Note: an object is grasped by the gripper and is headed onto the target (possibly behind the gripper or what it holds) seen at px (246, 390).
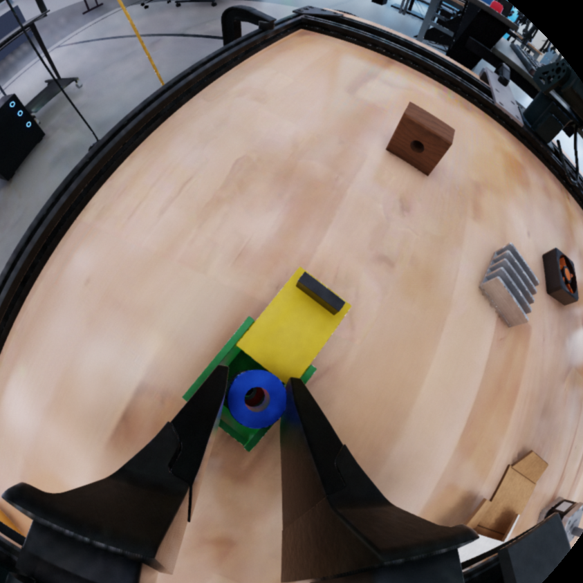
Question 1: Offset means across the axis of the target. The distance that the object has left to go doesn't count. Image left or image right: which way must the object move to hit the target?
Image left

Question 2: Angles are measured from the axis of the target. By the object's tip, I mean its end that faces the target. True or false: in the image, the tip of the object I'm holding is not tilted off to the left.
False

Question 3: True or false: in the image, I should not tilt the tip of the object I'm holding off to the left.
True

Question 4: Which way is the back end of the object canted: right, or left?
It's canted right.

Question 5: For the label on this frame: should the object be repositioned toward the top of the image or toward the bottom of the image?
Top

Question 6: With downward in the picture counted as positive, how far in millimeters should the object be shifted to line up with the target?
-0.8 mm

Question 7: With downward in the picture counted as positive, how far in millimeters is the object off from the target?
+0.8 mm
